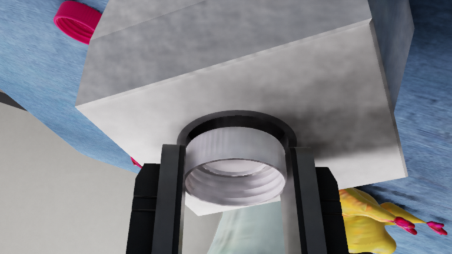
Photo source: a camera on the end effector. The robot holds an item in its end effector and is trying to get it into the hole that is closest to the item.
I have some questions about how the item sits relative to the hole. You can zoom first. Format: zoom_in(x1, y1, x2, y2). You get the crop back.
zoom_in(130, 50, 320, 240)
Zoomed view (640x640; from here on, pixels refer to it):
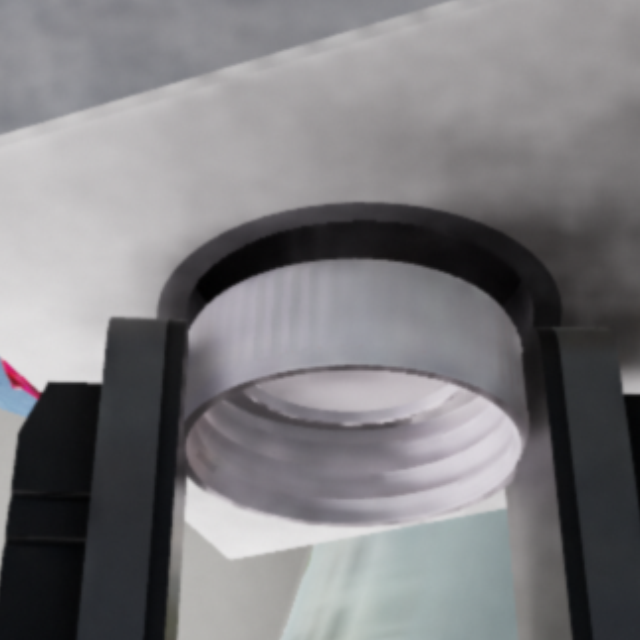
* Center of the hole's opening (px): [359, 324]
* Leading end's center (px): [351, 345]
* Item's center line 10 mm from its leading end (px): [353, 440]
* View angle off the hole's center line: 57.1°
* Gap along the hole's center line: 1.5 mm
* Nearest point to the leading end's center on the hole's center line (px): [359, 338]
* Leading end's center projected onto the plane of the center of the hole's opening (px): [351, 332]

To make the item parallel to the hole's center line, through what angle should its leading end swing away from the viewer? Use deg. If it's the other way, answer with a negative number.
1.4

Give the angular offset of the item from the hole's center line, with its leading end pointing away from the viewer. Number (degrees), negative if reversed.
-1.4

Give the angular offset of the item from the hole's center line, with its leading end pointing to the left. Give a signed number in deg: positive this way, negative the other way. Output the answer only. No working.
-0.2

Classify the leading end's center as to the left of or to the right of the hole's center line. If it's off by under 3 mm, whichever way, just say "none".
none

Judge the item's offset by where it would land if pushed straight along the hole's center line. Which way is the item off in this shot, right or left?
It's off to the left.

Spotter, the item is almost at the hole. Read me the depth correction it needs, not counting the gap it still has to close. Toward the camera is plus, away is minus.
+1.4 mm

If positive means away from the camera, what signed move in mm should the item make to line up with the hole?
-1.4 mm
